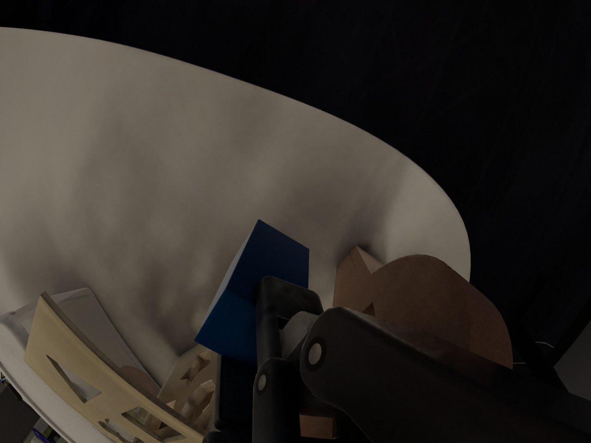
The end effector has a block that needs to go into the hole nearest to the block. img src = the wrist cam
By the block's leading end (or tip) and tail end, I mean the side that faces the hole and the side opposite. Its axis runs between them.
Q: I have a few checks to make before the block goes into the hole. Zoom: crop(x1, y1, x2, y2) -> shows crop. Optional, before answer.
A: crop(150, 103, 490, 443)
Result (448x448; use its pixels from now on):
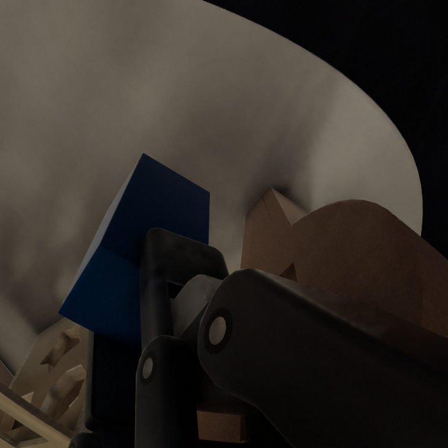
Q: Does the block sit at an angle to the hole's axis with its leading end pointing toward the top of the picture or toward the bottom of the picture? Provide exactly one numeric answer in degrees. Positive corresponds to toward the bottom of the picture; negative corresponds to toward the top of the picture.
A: -3
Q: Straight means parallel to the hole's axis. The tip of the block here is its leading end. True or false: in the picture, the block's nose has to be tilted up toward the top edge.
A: False
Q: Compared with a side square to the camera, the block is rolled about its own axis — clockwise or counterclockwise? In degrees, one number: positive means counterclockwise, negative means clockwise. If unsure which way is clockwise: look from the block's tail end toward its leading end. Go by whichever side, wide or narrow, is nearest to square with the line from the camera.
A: -35
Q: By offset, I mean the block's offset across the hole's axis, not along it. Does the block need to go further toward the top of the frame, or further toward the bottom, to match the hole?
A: Further toward the bottom
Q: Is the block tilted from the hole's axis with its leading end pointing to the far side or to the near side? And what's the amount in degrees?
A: 1° to the far side
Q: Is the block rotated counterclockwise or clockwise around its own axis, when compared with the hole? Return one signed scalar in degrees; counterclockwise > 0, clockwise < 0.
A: 1
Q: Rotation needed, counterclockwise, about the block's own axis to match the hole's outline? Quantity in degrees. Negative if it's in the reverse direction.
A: -1
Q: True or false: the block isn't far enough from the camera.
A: False
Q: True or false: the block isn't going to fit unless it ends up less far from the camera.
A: True
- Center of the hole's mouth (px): [271, 345]
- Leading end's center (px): [184, 266]
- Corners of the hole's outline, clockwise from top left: [241, 311], [293, 262], [318, 396], [240, 442]
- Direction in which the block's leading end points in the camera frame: [0.84, 0.51, 0.15]
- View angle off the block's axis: 74°
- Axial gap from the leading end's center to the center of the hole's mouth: 40.1 mm
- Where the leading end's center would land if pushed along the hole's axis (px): [278, 318]
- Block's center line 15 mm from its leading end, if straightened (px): [145, 242]
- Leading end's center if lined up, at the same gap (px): [172, 294]
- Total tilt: 3°
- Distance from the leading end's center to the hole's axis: 10.6 mm
